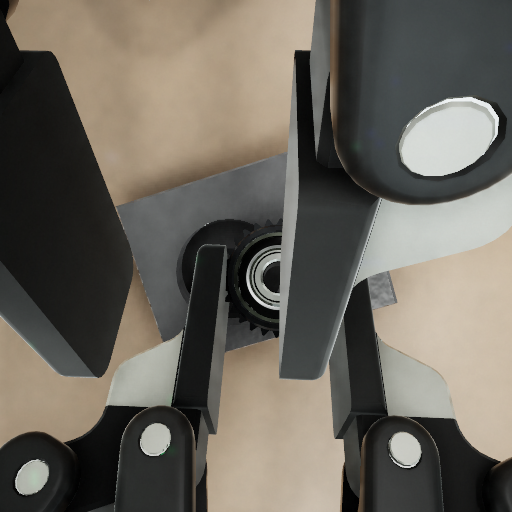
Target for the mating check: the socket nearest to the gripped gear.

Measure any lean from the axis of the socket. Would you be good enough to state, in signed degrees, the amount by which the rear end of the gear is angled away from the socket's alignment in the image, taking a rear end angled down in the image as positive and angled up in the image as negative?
-14.2°
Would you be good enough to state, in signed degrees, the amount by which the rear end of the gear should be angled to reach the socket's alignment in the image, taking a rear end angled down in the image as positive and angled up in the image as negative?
+14.2°
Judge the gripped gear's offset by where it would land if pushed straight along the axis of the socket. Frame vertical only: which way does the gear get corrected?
Toward the top
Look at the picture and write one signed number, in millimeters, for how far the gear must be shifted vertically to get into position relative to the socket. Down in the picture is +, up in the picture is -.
-1 mm
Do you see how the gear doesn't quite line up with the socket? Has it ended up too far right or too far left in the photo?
It's ended up too far right.
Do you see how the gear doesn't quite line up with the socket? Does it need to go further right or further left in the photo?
It needs to go further left.
